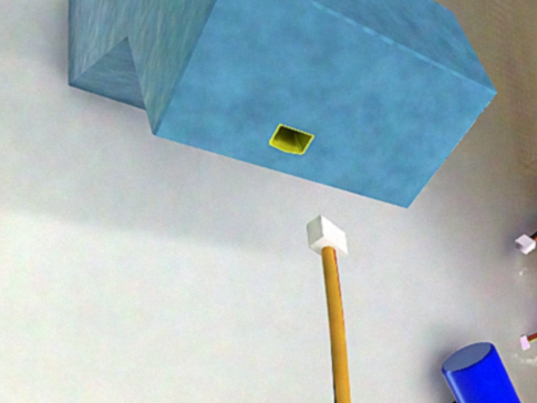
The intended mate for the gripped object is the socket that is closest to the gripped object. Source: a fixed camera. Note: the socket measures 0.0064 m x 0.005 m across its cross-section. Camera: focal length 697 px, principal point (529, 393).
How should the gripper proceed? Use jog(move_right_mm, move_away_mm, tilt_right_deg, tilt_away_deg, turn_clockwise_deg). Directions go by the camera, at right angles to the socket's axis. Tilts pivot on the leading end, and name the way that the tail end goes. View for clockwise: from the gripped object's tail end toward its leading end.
jog(-0.3, 6.3, 5, 8, -19)

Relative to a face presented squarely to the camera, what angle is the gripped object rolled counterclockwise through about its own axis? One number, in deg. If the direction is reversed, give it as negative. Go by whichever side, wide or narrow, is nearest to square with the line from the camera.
35

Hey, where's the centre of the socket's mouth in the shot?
(290, 140)

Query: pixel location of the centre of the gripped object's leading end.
(324, 228)

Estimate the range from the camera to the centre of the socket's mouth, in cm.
14.8 cm

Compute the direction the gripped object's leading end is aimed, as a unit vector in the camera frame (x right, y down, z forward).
[-0.31, -0.79, 0.53]

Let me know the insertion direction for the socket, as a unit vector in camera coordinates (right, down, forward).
[-0.39, -0.84, 0.39]

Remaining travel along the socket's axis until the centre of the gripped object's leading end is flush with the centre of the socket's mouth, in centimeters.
2.81 cm

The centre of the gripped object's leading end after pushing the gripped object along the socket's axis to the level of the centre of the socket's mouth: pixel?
(283, 113)

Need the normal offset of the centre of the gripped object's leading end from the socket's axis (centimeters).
0.63 cm
